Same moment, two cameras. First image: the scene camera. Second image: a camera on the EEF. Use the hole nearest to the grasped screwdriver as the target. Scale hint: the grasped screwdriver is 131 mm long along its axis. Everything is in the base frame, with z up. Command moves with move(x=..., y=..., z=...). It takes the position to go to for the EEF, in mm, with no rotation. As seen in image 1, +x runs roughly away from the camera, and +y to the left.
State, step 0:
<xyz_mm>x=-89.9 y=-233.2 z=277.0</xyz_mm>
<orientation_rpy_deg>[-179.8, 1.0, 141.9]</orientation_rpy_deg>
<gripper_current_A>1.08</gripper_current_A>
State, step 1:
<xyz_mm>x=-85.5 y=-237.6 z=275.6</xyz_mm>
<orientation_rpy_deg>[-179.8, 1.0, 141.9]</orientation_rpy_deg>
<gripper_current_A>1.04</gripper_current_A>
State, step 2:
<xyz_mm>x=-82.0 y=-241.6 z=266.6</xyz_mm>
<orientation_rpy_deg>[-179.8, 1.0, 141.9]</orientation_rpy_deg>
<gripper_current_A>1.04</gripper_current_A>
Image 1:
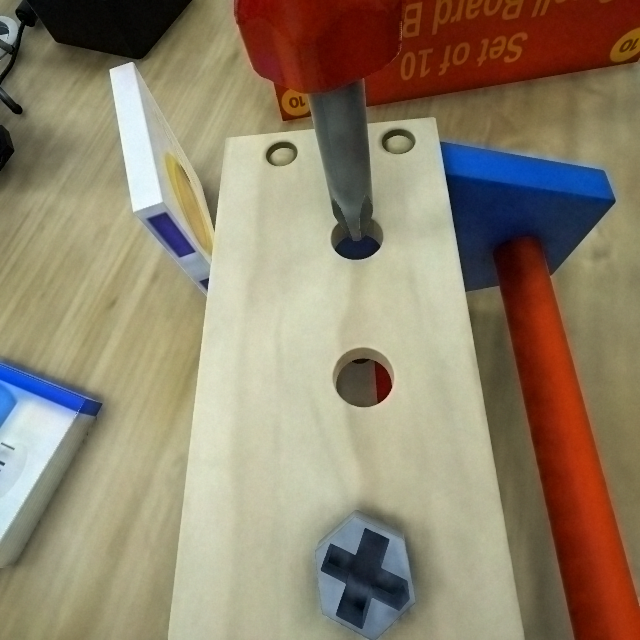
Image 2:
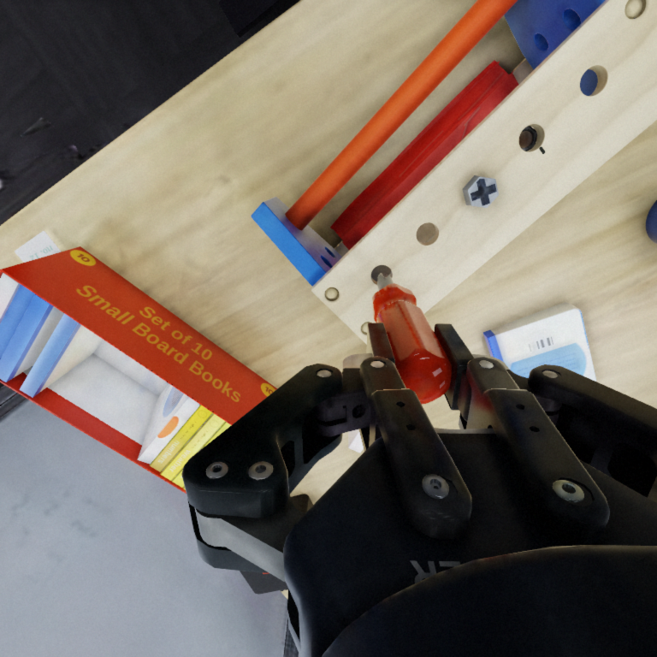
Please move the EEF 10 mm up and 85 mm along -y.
move(x=-82.0, y=-326.6, z=276.6)
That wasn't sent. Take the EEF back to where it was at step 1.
move(x=-85.5, y=-237.6, z=275.6)
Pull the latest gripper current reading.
1.04 A
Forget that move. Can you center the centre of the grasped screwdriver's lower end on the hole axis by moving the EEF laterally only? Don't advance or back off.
move(x=-81.8, y=-241.5, z=266.6)
